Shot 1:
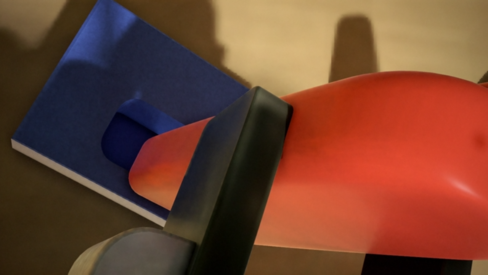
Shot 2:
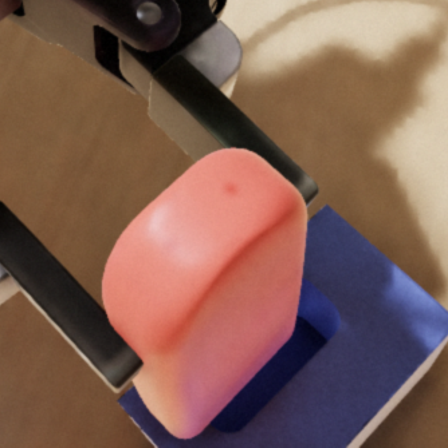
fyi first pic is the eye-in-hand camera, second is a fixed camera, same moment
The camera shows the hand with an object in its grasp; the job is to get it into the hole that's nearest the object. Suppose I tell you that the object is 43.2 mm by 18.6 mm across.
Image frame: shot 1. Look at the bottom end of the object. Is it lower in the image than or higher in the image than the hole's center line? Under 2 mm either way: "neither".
lower
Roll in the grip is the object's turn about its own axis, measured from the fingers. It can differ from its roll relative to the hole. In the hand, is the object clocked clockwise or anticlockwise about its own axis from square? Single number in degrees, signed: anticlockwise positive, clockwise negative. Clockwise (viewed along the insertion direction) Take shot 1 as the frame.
0
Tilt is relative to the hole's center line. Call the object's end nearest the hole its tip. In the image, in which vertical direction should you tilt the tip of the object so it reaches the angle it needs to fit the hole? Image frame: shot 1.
Up
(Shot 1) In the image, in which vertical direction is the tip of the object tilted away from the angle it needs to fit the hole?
Down
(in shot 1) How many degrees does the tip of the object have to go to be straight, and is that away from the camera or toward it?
3°, away from the camera
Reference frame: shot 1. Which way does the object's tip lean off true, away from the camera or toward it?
Toward
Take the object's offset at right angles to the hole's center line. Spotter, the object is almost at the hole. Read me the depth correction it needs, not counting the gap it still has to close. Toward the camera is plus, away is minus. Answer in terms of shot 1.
+5.9 mm
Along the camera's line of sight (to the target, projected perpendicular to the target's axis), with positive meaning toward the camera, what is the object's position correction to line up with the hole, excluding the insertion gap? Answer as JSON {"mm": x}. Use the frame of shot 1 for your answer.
{"mm": 5.9}
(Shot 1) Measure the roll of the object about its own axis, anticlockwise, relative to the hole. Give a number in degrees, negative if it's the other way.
1
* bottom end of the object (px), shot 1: [198, 190]
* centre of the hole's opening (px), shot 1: [176, 158]
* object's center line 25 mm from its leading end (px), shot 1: [232, 187]
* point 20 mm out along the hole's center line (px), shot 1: [196, 156]
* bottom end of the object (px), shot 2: [220, 359]
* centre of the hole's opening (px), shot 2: [263, 351]
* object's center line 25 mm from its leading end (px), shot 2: [218, 339]
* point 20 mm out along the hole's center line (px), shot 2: [262, 329]
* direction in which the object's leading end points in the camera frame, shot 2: [-0.04, 0.44, 0.90]
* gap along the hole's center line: 3.3 mm
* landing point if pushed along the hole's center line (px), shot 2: [221, 362]
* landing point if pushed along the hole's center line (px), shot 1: [195, 190]
